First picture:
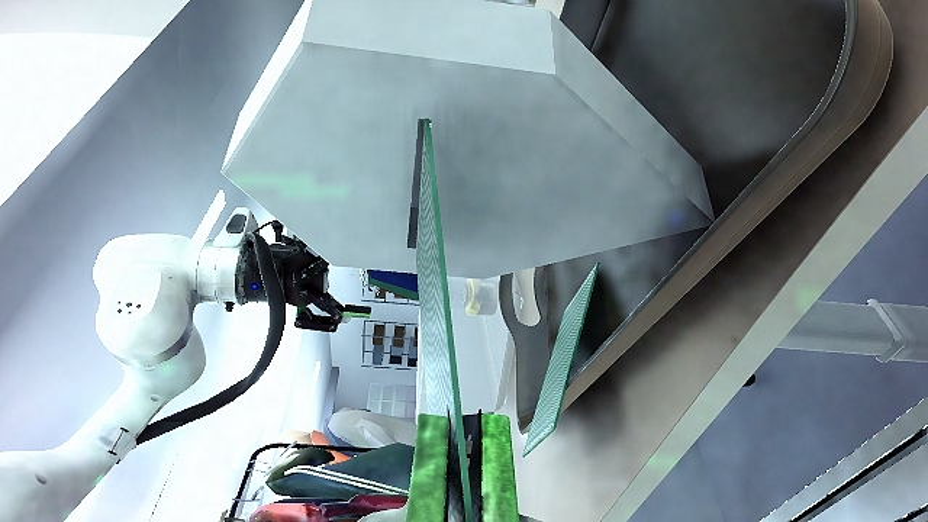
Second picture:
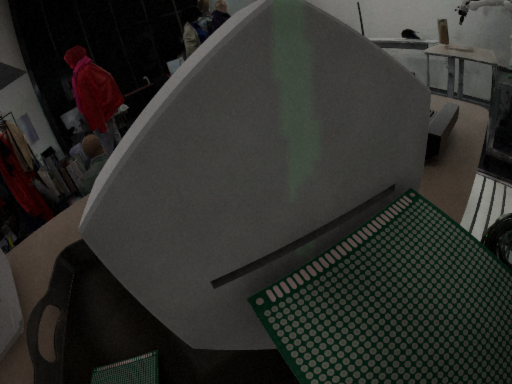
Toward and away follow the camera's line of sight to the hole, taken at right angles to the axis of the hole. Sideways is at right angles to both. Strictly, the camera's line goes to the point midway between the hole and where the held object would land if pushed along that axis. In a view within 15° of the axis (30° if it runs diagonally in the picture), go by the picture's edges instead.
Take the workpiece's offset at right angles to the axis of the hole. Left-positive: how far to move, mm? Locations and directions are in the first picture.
2 mm

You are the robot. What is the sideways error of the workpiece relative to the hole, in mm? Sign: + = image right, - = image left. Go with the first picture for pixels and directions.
+2 mm

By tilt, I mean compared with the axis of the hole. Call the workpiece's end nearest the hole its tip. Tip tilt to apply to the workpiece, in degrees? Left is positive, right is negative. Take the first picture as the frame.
-7°

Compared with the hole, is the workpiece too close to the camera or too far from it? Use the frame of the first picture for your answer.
Too close

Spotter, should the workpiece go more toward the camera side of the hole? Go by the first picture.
No

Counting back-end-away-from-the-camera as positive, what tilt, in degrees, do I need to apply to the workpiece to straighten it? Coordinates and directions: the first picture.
3 degrees

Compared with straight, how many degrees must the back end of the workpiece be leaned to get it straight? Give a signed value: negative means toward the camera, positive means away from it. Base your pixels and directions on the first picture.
+3°

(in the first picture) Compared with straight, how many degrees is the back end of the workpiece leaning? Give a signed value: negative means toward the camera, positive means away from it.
-3°
